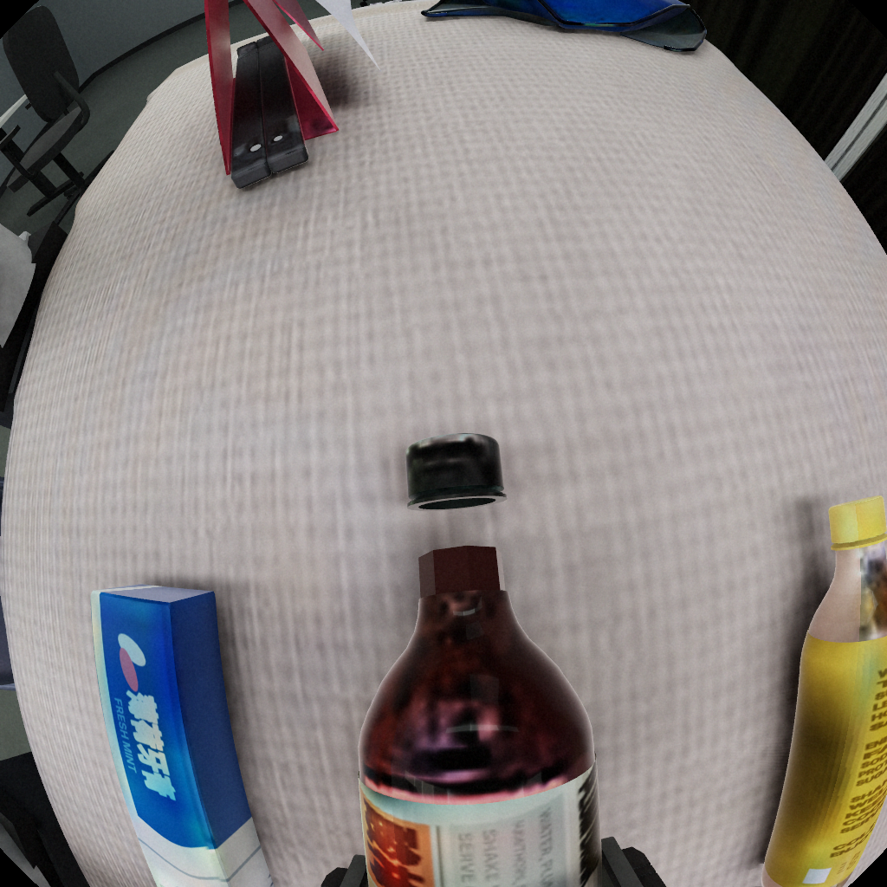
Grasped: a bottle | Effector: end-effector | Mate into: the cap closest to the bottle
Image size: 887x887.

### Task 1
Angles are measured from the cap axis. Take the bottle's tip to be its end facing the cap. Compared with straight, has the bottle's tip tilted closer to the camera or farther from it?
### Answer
Farther from the camera.
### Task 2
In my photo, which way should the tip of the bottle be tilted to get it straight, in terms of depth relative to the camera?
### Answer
Toward the camera
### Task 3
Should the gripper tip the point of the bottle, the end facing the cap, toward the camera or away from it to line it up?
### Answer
Toward the camera
